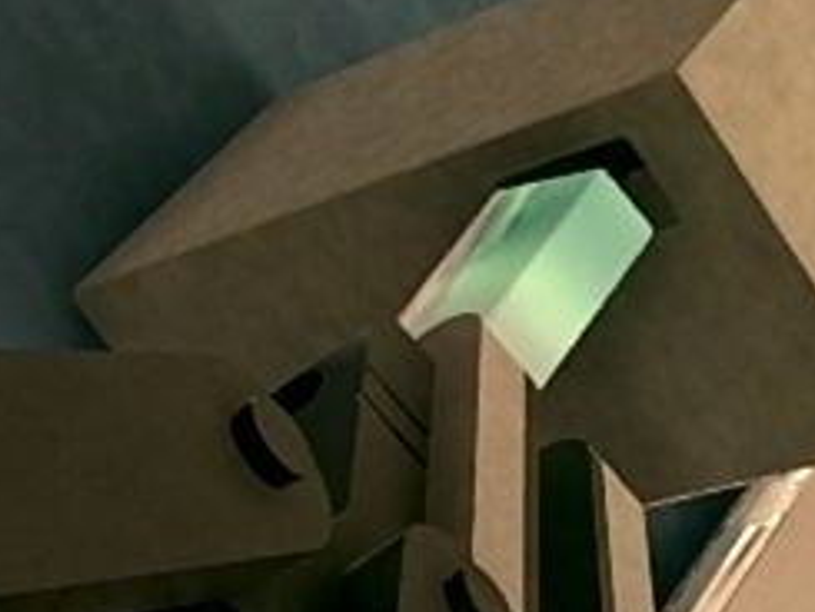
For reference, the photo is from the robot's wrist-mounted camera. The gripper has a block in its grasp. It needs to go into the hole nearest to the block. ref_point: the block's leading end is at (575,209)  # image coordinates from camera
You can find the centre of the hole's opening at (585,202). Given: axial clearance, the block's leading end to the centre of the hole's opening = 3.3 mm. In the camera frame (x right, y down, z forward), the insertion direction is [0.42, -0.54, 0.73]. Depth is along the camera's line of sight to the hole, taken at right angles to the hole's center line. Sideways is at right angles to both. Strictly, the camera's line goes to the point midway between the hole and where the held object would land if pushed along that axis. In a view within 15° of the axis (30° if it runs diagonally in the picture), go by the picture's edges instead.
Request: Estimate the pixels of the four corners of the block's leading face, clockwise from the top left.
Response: (496,188), (603,165), (657,230), (549,250)
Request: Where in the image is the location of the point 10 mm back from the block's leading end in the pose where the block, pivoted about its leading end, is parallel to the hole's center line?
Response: (516,278)
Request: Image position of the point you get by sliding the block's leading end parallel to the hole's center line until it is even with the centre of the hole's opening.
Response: (594,187)
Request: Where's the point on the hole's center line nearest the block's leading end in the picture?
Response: (567,224)
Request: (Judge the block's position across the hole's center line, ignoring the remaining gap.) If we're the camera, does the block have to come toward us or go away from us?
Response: away from us
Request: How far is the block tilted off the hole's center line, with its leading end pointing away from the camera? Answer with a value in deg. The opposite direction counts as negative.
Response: -12.0
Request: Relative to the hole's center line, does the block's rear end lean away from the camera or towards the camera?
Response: Away
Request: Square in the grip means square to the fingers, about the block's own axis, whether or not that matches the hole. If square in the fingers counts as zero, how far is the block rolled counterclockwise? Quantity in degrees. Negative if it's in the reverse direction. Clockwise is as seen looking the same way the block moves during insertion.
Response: +0.2
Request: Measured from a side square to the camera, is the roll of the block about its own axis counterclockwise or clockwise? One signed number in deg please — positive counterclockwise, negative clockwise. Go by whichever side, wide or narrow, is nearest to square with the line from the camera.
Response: -24.6
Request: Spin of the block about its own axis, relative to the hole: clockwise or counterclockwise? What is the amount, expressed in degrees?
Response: Clockwise, 0.3°
